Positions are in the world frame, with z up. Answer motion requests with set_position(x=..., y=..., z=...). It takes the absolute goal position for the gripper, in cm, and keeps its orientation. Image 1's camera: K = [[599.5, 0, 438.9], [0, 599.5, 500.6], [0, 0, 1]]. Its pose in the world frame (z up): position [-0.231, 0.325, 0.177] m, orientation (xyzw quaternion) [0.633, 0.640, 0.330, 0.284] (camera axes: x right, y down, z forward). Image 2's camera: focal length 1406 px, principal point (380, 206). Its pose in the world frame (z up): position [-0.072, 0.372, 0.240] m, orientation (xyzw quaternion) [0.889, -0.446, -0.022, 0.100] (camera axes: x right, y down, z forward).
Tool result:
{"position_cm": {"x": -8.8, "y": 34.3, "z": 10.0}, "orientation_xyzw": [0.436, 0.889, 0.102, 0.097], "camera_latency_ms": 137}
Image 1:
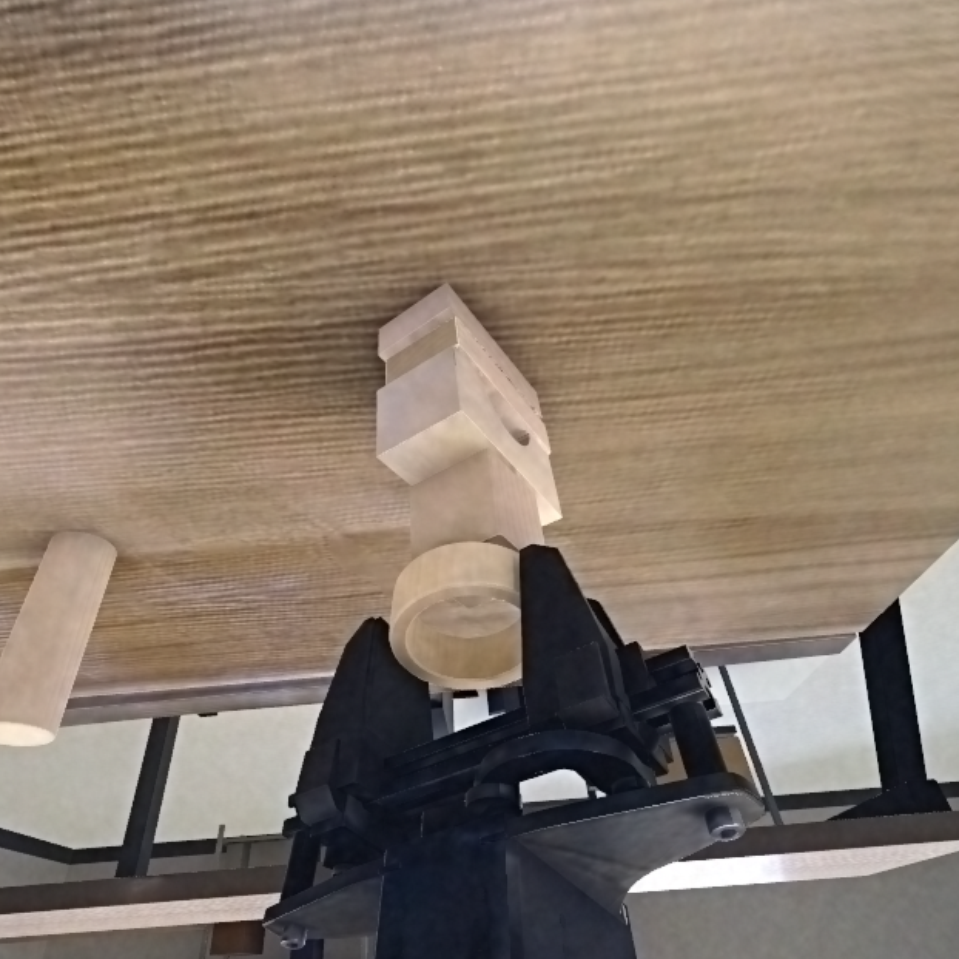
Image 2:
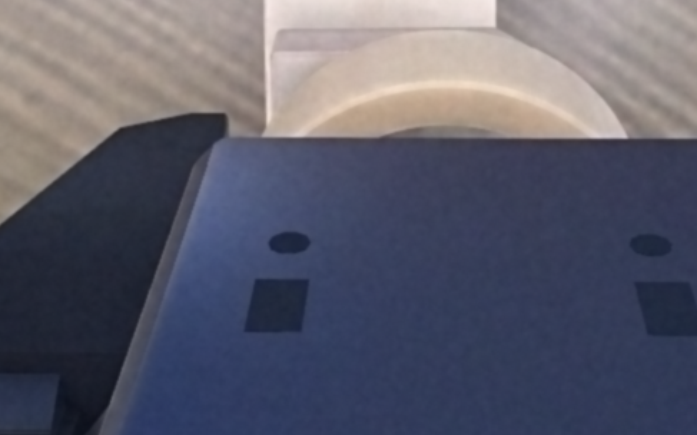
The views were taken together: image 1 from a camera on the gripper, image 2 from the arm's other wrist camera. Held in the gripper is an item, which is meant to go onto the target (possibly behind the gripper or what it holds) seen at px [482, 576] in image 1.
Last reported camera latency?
137 ms
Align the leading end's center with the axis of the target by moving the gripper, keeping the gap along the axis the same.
set_position(x=-8.8, y=34.7, z=10.0)
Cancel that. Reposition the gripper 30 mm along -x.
set_position(x=-11.8, y=34.3, z=10.0)
